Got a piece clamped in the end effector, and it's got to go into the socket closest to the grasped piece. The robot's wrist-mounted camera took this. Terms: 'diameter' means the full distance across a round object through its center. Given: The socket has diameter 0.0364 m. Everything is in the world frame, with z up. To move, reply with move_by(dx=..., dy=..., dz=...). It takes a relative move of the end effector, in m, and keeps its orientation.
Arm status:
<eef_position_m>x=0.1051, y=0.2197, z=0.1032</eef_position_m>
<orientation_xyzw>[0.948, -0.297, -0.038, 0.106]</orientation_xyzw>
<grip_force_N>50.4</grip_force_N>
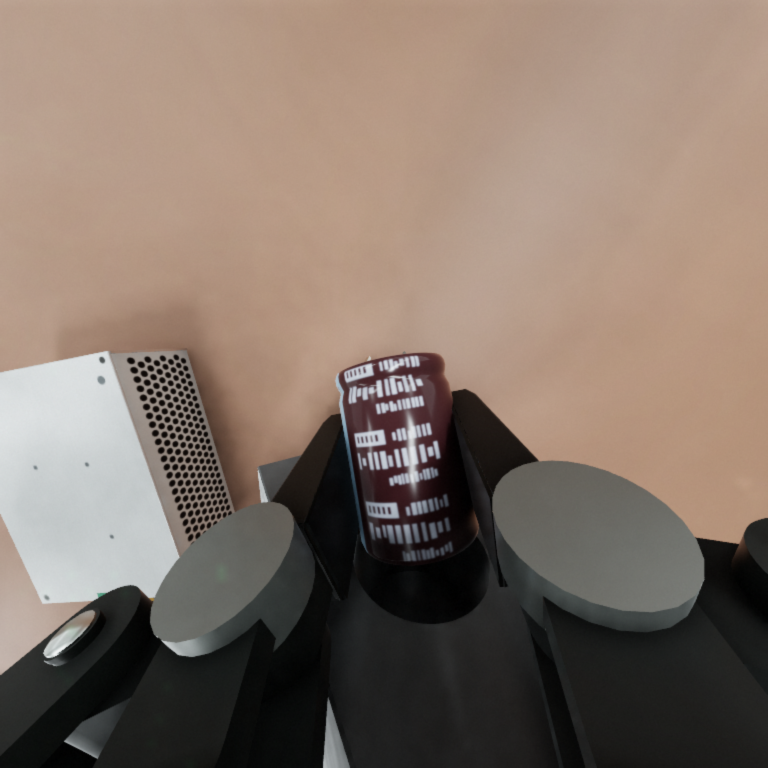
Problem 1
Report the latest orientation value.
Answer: [0.948, -0.297, -0.038, 0.106]
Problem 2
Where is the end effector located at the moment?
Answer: x=0.1051, y=0.2197, z=0.1032
